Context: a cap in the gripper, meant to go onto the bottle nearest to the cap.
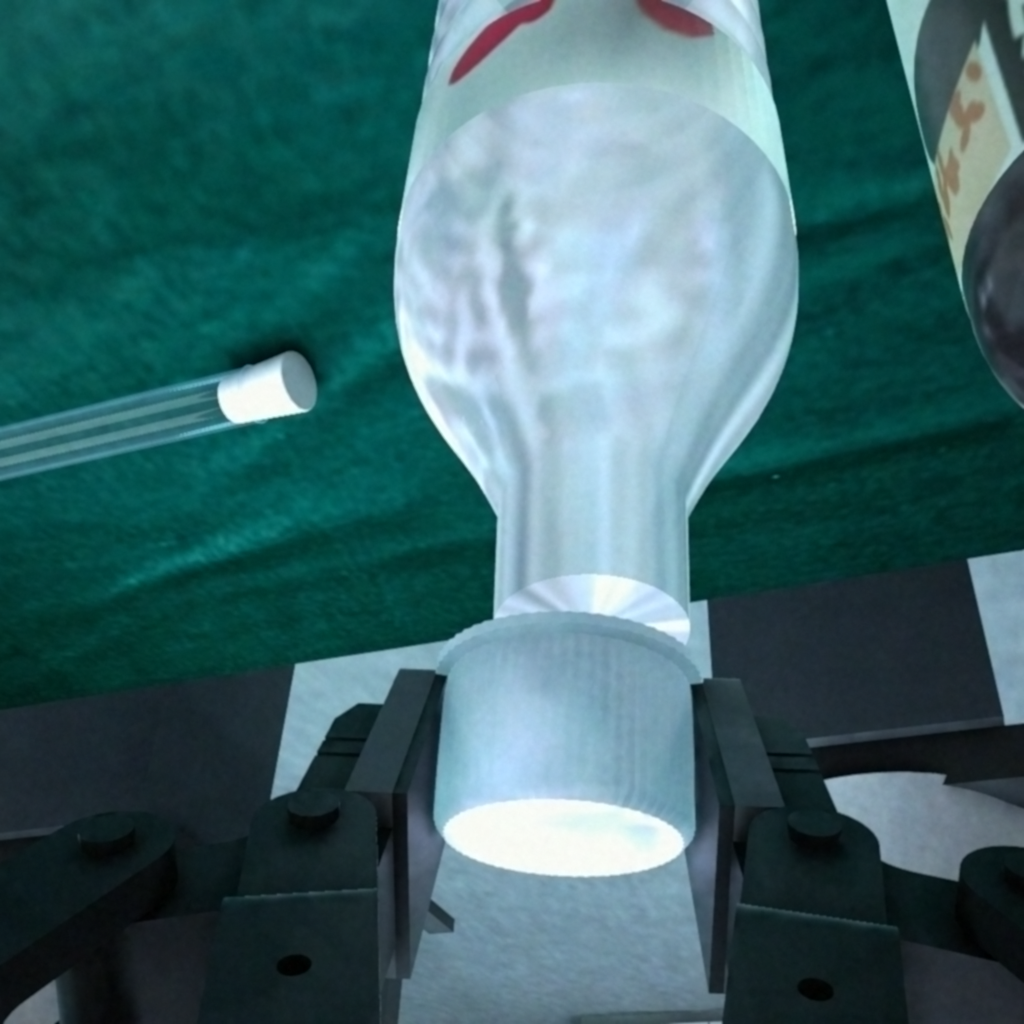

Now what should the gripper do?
Swing the cap's back end 4 degrees closer to the camera, pivoting on its leading end. Move the cap 3 mm right and 1 mm closer to the camera. Then push it straight on.

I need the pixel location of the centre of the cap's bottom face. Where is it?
(568, 674)

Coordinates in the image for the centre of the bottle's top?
(591, 631)

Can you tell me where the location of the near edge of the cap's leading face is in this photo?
(568, 610)

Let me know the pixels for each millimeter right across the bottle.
7.6

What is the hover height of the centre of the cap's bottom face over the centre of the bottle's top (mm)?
6 mm

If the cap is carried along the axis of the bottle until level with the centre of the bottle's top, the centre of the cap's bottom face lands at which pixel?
(569, 637)

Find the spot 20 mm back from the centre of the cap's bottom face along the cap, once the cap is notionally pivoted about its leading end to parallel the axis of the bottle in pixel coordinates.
(565, 820)

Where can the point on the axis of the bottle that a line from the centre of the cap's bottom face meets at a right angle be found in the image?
(590, 669)
